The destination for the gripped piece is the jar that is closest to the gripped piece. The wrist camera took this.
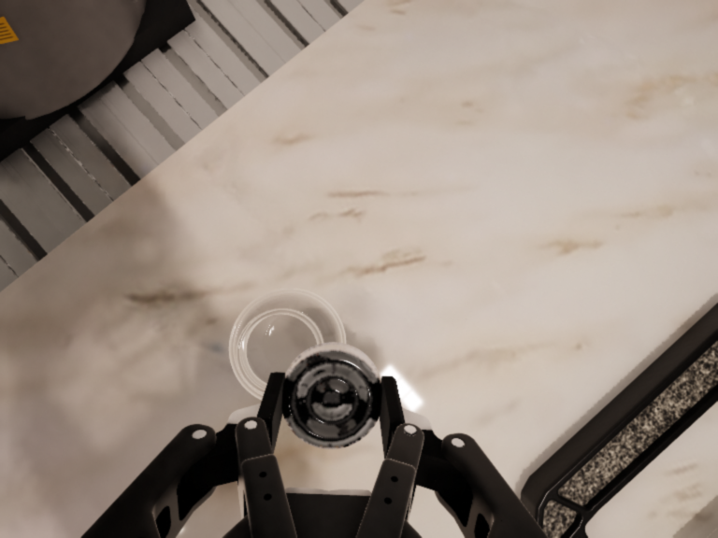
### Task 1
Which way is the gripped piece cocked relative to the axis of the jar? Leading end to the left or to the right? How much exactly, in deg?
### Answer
0.2° left
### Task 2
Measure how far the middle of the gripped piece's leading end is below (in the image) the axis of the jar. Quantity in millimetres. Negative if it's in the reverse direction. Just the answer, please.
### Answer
19.2
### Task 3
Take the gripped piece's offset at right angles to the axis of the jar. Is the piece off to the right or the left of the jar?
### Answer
It's off to the right.
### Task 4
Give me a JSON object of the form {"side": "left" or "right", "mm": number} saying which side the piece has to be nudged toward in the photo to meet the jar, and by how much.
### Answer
{"side": "left", "mm": 29.5}
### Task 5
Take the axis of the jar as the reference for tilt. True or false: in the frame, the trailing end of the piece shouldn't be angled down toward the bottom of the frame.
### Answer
True
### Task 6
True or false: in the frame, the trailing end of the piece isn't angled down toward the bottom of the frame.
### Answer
False
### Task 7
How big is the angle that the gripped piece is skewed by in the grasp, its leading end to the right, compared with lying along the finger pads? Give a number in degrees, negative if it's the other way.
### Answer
-0.6
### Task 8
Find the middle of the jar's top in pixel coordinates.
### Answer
(279, 352)
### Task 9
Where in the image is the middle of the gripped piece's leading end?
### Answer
(332, 390)
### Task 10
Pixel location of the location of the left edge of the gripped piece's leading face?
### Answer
(282, 391)
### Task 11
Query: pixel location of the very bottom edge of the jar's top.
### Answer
(278, 397)
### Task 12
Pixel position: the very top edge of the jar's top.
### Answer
(280, 309)
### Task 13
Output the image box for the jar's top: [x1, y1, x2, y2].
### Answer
[235, 309, 322, 396]
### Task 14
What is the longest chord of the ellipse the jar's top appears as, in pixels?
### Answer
89
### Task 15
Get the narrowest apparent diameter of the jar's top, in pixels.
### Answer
84
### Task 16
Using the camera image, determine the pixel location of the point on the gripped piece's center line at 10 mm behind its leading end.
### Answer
(332, 397)
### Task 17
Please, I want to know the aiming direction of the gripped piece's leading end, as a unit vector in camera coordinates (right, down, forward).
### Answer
[-0.06, -0.05, 1.00]
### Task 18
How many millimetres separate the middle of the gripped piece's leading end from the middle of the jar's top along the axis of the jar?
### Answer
Unclear when looking along the axis: about 0 to 23 mm. A side view would help.
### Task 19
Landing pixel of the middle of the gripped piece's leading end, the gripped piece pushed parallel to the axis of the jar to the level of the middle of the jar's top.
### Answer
(332, 387)
